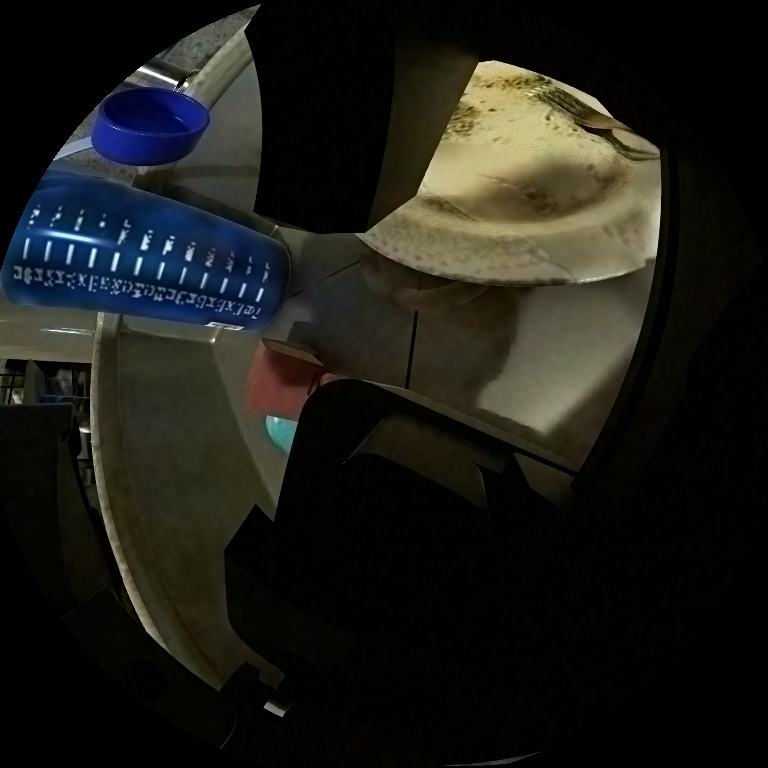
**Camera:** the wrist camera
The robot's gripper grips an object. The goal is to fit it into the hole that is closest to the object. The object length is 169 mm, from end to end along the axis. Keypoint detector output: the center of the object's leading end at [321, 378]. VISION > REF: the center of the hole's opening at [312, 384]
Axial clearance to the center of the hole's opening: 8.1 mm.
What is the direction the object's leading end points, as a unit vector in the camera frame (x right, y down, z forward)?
[-0.60, -0.42, 0.68]

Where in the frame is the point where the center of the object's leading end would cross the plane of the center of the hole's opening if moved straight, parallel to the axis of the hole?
[317, 374]

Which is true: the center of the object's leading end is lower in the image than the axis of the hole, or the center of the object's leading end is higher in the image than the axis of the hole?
higher

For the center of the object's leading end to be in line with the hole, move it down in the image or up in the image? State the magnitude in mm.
down, 6 mm

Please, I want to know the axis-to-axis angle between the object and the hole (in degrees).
10°
